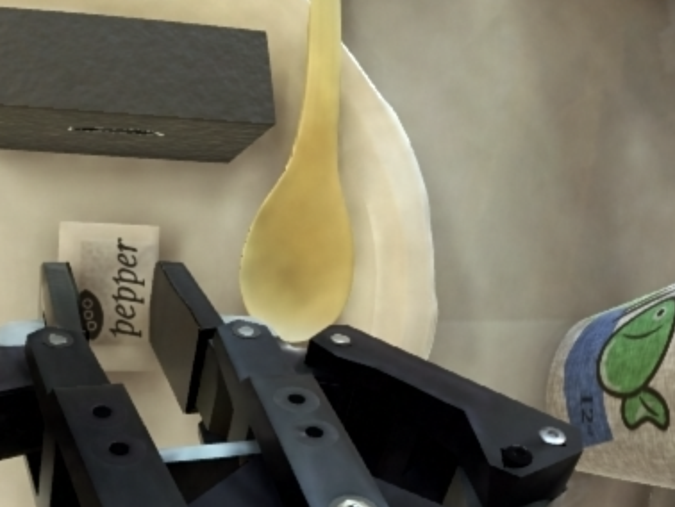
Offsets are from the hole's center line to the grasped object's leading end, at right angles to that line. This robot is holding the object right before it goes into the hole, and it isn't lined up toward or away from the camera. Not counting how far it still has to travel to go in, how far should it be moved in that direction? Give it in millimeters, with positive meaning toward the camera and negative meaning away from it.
+6 mm
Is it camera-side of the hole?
No.
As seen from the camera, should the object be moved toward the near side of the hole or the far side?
near
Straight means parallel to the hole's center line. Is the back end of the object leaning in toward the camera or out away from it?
away
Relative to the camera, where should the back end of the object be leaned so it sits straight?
Toward the camera
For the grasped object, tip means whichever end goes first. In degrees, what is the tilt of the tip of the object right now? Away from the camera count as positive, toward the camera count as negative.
-3°
